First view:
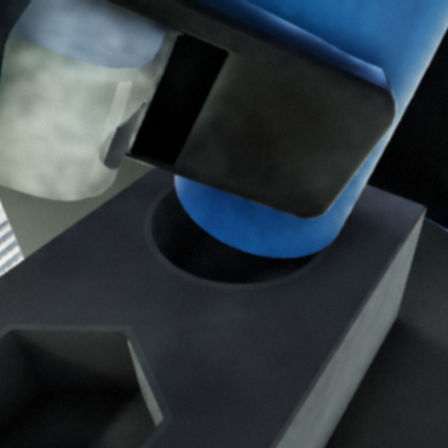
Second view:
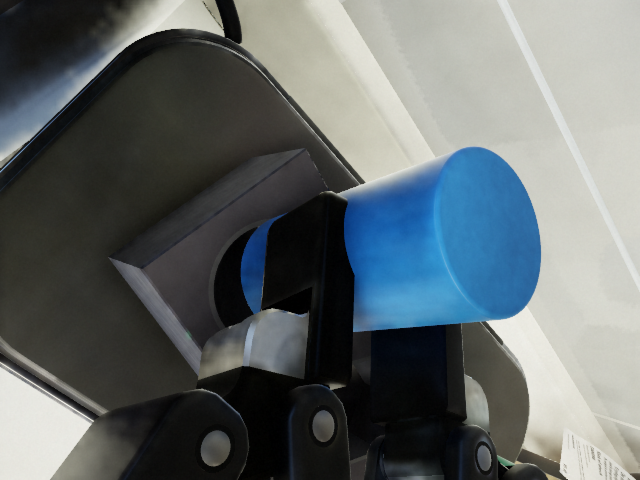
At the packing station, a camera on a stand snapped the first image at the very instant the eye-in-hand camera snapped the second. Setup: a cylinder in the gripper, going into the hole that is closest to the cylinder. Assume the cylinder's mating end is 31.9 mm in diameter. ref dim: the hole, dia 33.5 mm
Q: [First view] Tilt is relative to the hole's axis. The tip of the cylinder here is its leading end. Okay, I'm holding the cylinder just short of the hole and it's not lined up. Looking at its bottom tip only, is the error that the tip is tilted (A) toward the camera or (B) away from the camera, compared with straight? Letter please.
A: B

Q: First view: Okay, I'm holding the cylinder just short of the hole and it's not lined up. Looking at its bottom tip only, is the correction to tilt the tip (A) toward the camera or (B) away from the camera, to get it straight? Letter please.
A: A

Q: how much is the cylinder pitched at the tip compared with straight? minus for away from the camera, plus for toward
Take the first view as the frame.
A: -3°

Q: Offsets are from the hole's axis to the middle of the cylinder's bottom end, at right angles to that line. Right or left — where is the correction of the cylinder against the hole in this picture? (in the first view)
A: Left

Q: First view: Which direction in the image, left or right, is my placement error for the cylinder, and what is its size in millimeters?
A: Right, 3.8 mm

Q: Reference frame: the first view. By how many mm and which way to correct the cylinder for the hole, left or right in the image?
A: 3.8 mm left

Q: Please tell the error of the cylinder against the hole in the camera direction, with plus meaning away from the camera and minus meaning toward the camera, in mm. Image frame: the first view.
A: -0.7 mm

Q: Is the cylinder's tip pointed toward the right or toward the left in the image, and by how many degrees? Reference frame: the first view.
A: Toward the left, 14°

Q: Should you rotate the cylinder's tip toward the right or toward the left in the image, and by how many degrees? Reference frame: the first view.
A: Toward the right, 14°
